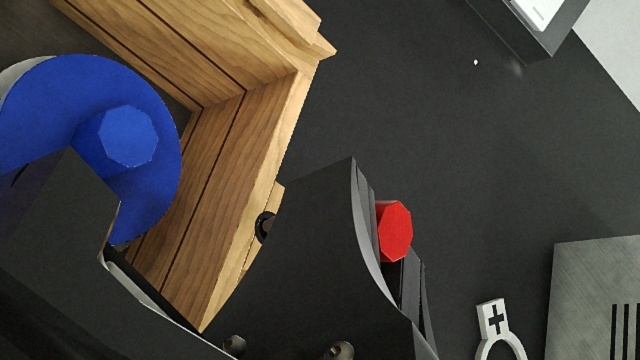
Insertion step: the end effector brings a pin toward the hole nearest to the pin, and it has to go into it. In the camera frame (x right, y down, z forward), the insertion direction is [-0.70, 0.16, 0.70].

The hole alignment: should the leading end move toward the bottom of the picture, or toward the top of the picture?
Down
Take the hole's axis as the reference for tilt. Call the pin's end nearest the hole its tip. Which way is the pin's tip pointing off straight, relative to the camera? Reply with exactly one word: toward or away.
toward
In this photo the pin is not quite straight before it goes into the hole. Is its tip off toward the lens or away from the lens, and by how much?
Toward the lens, 2°
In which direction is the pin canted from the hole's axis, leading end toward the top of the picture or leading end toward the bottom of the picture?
Up
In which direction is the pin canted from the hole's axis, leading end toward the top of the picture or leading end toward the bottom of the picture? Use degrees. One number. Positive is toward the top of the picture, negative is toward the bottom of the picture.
9
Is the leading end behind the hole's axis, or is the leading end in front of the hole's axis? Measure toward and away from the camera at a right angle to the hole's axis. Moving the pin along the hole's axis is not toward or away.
In front
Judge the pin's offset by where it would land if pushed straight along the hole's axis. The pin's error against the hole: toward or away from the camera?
Toward
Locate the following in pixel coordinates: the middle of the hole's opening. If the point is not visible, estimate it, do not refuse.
(268, 229)
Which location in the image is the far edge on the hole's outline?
(278, 227)
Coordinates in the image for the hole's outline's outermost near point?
(259, 231)
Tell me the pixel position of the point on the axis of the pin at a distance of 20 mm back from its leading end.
(317, 227)
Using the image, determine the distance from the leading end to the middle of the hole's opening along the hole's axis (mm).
3
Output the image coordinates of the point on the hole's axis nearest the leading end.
(276, 228)
